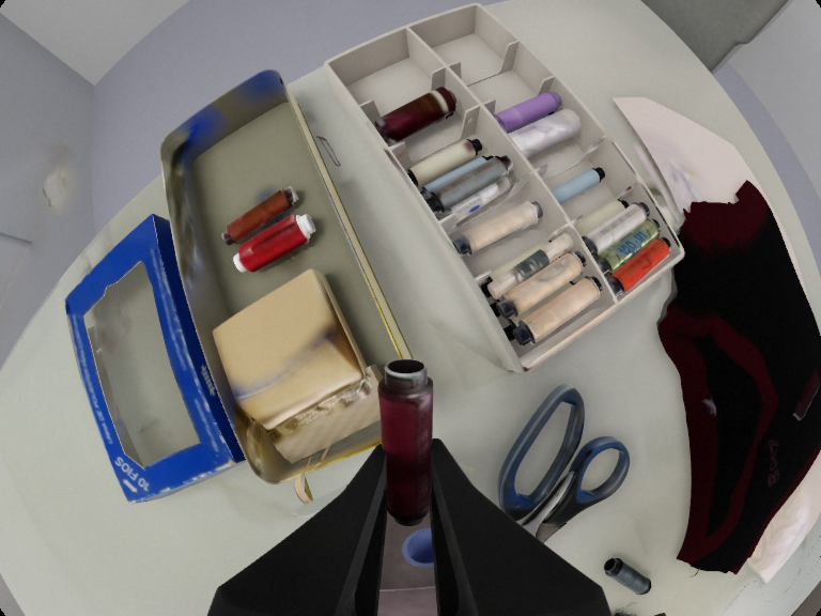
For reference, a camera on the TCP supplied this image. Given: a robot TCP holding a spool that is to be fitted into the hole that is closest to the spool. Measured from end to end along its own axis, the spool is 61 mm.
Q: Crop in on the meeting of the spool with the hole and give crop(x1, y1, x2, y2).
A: crop(290, 360, 520, 590)
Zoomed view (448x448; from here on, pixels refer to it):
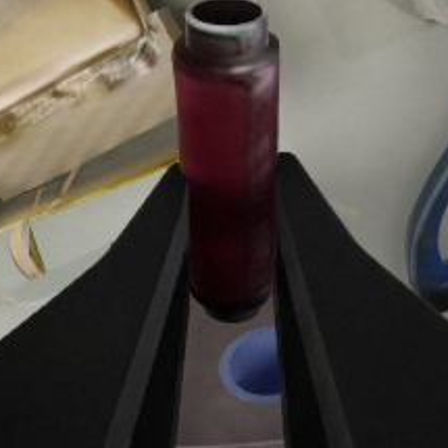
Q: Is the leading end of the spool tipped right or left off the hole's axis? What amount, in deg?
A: left, 9°
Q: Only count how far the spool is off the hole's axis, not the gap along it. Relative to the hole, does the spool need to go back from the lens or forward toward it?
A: Back from the lens, 1.2 mm.
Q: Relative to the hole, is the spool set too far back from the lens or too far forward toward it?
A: Too far forward toward the lens, 1.2 mm.
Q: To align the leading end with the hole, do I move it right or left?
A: right
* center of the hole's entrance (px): (269, 363)
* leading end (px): (232, 301)
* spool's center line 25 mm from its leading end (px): (230, 203)
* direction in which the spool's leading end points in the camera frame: [0.01, 0.97, 0.23]
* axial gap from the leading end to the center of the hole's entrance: 23.8 mm
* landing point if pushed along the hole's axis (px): (252, 371)
